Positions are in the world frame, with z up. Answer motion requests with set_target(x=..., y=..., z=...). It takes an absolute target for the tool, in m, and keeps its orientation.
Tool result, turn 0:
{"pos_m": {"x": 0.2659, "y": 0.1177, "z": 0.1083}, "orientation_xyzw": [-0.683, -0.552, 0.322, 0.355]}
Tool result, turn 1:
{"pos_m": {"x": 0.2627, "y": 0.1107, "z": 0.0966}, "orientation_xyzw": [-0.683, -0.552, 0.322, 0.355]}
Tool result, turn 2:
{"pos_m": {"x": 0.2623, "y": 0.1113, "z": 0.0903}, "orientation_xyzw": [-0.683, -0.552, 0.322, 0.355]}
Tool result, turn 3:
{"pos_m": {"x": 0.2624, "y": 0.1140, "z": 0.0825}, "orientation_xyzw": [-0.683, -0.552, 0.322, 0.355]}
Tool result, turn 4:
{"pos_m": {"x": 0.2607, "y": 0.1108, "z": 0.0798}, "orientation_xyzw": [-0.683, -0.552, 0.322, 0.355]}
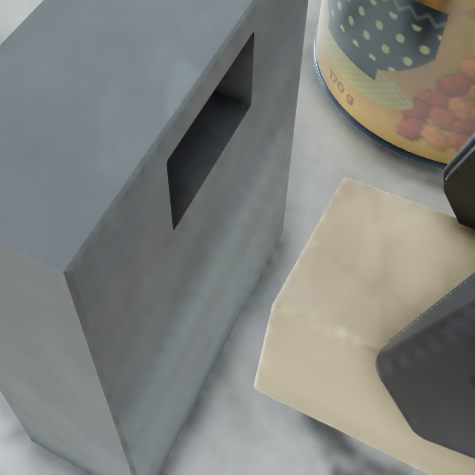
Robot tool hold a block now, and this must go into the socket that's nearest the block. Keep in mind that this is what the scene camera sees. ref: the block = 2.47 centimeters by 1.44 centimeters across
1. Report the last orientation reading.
[-0.683, -0.552, 0.322, 0.355]
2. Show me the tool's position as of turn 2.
{"x": 0.2623, "y": 0.1113, "z": 0.0903}
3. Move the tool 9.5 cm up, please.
set_target(x=0.2607, y=0.1108, z=0.1748)
